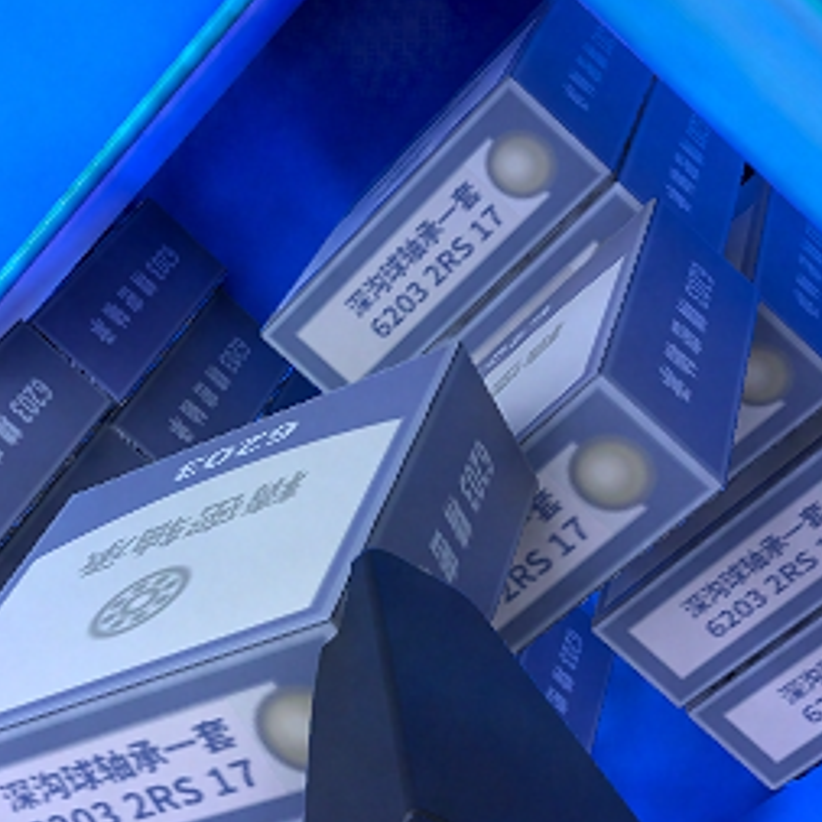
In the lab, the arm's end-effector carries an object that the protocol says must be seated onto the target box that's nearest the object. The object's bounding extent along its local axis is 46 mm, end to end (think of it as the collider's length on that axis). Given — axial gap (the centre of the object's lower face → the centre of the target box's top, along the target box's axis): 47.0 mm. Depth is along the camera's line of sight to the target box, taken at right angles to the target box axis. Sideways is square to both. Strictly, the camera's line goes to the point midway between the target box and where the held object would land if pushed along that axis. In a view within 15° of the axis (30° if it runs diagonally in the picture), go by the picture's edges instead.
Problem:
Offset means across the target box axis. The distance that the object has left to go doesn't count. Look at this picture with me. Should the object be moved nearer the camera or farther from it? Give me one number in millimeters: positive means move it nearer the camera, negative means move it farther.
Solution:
+5 mm
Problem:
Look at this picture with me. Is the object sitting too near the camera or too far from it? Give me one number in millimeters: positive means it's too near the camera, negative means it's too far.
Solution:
-5 mm
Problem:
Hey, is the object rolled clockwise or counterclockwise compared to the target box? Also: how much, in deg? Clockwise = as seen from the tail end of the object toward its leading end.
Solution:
clockwise, 20 degrees
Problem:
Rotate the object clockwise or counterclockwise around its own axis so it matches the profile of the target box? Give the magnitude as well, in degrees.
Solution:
counterclockwise, 20 degrees
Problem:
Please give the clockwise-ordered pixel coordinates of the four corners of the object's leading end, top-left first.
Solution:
(70, 494), (462, 335), (543, 482), (152, 620)
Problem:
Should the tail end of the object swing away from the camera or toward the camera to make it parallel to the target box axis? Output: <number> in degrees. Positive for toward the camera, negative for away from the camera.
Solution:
+1
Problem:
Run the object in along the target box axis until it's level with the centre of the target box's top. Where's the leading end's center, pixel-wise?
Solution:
(407, 296)
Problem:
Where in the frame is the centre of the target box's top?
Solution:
(426, 259)
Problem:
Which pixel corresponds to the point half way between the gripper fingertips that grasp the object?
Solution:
(207, 758)
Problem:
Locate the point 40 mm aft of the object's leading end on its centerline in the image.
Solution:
(156, 739)
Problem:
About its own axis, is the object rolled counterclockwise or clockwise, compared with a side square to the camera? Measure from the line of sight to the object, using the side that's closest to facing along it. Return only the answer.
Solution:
clockwise
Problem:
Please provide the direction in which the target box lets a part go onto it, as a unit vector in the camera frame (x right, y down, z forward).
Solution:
[0.29, -0.48, 0.82]
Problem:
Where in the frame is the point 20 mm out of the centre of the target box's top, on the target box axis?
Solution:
(384, 330)
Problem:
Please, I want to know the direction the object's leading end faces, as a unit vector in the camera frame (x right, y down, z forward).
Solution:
[0.29, -0.50, 0.82]
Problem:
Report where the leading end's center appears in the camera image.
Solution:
(295, 488)
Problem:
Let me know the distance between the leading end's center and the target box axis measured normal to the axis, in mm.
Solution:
5 mm
